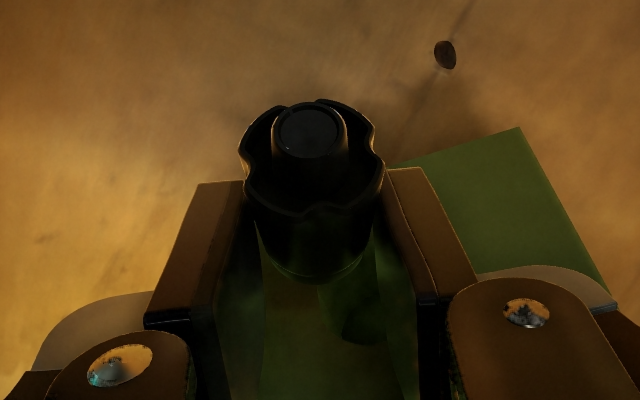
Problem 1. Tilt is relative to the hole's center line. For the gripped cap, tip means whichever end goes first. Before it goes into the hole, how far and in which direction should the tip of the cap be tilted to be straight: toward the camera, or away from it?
14° toward the camera
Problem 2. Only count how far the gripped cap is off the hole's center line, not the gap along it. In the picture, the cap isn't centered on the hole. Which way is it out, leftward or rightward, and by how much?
Leftward, 5.7 mm
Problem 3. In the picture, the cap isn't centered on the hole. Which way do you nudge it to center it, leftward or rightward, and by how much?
Rightward, 5.7 mm
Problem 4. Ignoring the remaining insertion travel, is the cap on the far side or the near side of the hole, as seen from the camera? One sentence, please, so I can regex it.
It is on the far side.
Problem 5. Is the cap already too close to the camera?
No
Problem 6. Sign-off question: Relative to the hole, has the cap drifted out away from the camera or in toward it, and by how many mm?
Out away from the camera, 3.8 mm
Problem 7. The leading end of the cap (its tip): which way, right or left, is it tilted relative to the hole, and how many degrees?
Left, 10°
